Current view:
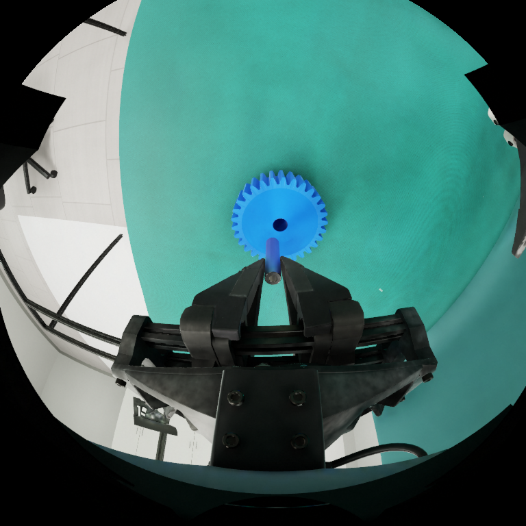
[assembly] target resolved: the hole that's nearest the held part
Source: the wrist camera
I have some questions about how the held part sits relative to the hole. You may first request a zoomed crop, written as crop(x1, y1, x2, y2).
crop(210, 200, 310, 300)
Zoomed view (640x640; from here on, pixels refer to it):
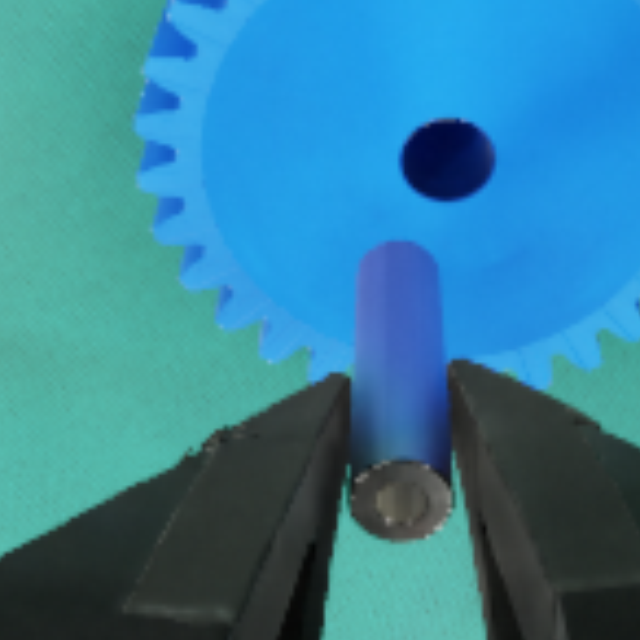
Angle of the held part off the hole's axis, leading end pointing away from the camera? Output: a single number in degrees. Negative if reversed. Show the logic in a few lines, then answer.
Leading end at (398, 275)
50 mm back along its center line: (400, 485)
If it were straight, that would be at (410, 508)
The difference has a component of 23.1 px closer to the camera
At about 6.45 px/mm, that's 23.1 / 6.45 = 3.6 mm
Its rear end leans asin(3.6 / 50) = 4° that way, so its leading end points farther from the camera
Answer: +4
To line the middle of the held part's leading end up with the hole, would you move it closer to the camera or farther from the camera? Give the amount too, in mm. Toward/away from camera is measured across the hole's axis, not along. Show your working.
Leading end at (398, 275), hole at (447, 160)
Gap along the axis ≈ 19.9 mm
Pushed straight in, it lands at (394, 208)
Its miss has a component of 42.4 px farther from the camera
Scale that way ≈ 5.58 px/mm
Offset = 42.4 / 5.58 = 7.6 mm
Answer: Closer, 7.6 mm
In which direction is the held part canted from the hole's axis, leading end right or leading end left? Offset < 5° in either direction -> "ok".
ok
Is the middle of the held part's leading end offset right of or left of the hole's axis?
Left
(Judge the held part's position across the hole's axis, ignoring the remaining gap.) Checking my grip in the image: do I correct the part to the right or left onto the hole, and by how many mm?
Right, 9.0 mm
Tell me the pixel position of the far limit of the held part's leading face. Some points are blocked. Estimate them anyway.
(402, 311)
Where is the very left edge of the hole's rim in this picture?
(403, 164)
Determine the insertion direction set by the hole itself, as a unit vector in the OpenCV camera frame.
[0.01, -0.62, 0.79]
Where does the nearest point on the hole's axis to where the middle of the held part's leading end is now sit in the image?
(456, 225)
